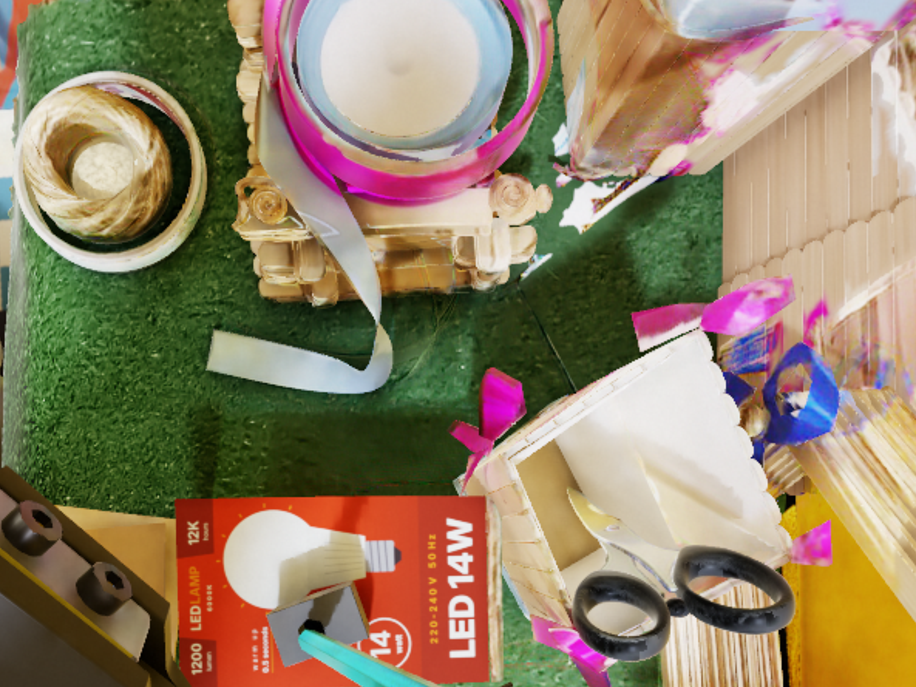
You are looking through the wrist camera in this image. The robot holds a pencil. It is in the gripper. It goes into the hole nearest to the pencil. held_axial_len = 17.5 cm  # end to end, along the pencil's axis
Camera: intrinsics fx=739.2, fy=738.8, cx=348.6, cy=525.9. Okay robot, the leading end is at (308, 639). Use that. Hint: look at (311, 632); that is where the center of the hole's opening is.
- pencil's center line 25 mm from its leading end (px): (324, 648)
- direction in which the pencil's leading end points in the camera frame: [-0.24, 0.05, 0.97]
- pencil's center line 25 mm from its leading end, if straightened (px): (301, 652)
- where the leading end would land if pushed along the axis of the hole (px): (309, 638)
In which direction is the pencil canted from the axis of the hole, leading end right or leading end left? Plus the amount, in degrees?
16° left
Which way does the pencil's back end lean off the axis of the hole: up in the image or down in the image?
up
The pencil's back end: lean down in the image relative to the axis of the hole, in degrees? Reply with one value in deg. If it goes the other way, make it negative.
-2
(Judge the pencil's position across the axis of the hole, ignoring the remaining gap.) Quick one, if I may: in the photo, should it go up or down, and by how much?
Up, 2.2 mm
